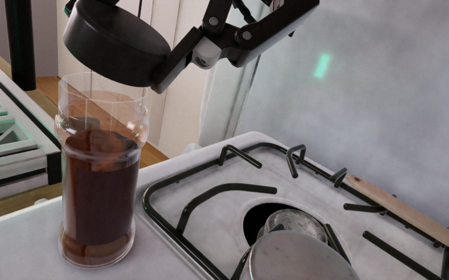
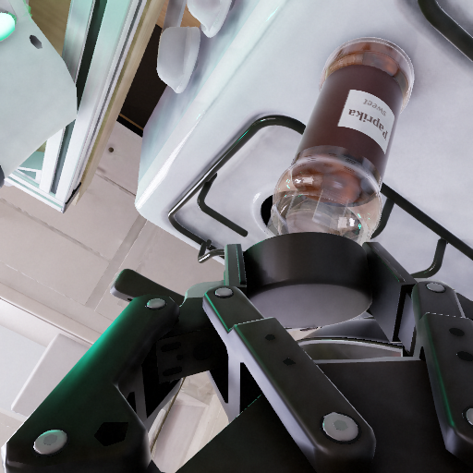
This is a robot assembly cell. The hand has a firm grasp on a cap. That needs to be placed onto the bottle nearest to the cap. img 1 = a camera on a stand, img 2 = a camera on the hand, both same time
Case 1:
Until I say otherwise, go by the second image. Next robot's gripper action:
Tilt the cap's tail end 20° to the left, pivoting on its leading end. Shift the cap 2.0 mm to the right and 9.1 mm further from the camera. Then slide it straight on.
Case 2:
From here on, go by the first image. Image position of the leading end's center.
(114, 57)
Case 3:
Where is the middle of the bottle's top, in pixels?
(106, 86)
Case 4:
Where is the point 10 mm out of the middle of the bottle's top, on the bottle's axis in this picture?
(107, 67)
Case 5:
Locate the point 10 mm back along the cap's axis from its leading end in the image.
(121, 41)
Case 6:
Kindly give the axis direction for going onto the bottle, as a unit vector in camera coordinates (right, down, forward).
[-0.24, 0.86, 0.45]
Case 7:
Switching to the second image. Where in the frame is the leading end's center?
(301, 263)
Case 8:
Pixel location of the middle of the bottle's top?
(311, 248)
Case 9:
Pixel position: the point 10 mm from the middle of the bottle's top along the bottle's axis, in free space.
(305, 268)
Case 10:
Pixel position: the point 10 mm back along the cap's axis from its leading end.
(303, 286)
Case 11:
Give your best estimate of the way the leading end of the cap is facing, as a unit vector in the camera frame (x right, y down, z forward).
[0.00, -0.87, 0.50]
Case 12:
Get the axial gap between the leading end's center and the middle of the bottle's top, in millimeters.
13.2
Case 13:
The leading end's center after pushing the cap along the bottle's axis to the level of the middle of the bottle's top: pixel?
(310, 236)
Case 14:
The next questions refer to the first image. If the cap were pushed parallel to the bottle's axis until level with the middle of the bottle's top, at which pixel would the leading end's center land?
(112, 81)
